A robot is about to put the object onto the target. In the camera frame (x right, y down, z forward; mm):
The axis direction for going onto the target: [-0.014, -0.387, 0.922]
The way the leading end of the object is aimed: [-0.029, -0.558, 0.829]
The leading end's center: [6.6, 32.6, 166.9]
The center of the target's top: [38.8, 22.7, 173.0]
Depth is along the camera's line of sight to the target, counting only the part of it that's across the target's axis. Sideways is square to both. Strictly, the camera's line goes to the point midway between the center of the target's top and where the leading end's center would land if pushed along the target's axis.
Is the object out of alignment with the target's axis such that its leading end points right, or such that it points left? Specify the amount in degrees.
right, 2 degrees
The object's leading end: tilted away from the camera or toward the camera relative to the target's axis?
toward
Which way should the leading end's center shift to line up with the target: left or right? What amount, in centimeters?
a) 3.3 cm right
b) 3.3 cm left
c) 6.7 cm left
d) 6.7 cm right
a
